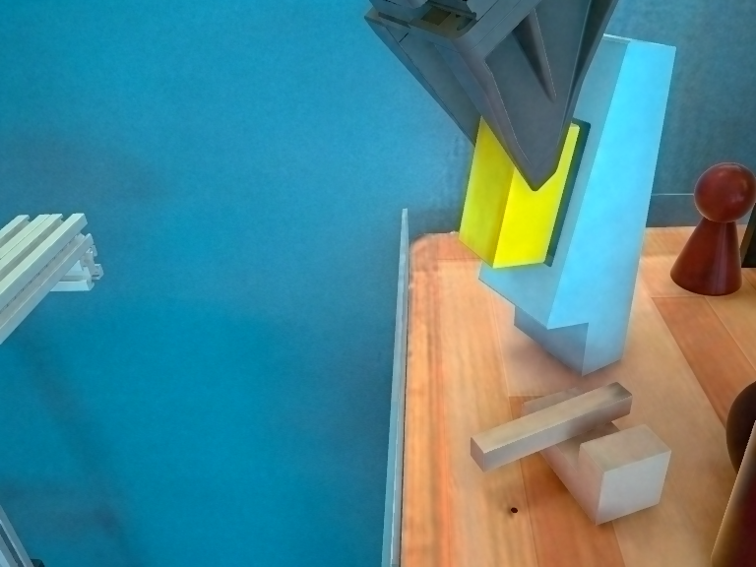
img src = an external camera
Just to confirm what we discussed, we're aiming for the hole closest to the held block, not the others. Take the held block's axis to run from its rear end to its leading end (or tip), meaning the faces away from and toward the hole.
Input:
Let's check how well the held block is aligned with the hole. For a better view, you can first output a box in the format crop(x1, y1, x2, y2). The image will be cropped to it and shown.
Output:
crop(390, 30, 710, 350)
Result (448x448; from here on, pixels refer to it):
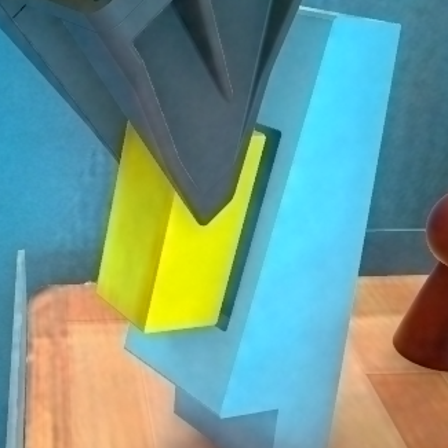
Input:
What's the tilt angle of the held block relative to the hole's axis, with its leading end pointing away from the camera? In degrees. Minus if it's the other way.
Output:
-4.3
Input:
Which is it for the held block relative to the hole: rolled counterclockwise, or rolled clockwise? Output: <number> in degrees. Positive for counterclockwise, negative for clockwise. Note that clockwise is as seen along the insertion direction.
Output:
-2.4
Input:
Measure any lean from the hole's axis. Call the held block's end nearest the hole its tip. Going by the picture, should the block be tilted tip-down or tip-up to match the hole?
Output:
tip-down
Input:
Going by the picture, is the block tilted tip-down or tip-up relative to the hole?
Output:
tip-up
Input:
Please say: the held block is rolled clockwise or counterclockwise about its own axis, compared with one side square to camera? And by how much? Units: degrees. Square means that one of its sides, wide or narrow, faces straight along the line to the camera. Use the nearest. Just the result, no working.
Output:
clockwise, 23.1°
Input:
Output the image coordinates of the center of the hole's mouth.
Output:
[217, 220]
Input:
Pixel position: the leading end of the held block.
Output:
[211, 218]
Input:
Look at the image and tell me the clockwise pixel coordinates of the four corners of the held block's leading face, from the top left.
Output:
[205, 107], [268, 135], [217, 325], [164, 286]
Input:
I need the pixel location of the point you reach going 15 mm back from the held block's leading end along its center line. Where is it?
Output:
[171, 220]
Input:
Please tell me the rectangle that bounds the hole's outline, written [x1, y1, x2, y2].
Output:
[162, 106, 282, 333]
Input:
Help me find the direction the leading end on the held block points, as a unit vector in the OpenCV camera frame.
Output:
[0.90, -0.11, 0.41]
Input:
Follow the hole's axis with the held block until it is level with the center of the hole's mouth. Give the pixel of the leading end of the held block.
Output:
[218, 217]
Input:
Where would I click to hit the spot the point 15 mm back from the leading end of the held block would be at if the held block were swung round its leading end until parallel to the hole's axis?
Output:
[174, 219]
